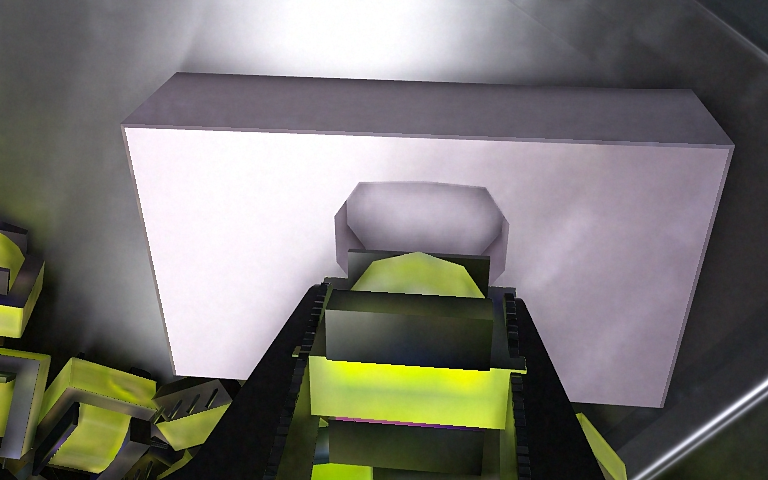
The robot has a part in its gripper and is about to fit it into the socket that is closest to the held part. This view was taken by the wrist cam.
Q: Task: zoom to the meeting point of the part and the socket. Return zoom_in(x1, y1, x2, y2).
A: zoom_in(240, 30, 690, 480)
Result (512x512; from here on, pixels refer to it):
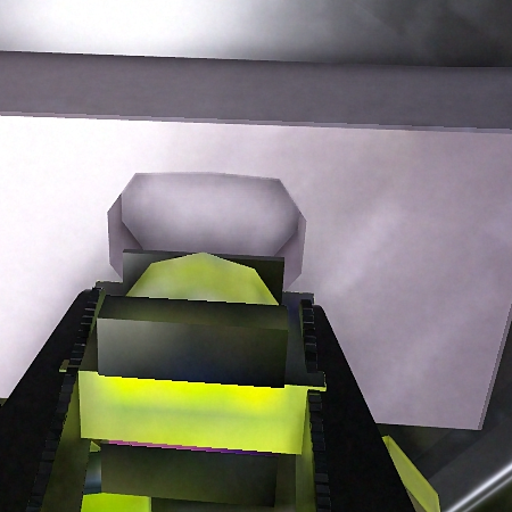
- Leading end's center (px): (202, 316)
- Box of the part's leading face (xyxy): [96, 280, 313, 351]
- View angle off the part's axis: 29 deg
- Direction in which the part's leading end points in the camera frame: [0.11, -0.39, 0.91]
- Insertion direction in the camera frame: [0.10, -0.52, 0.85]
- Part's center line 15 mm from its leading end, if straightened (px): (193, 408)
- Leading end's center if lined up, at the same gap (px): (197, 313)
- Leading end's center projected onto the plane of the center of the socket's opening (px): (210, 245)
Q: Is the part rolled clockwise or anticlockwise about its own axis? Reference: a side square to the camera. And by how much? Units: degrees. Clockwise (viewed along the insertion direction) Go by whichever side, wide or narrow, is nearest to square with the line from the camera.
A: Anticlockwise, 5 deg
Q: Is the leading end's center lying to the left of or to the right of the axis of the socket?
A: Right
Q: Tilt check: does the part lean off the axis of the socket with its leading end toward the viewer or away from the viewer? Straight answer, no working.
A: Away
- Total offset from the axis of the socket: 0.7 mm
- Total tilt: 8 deg
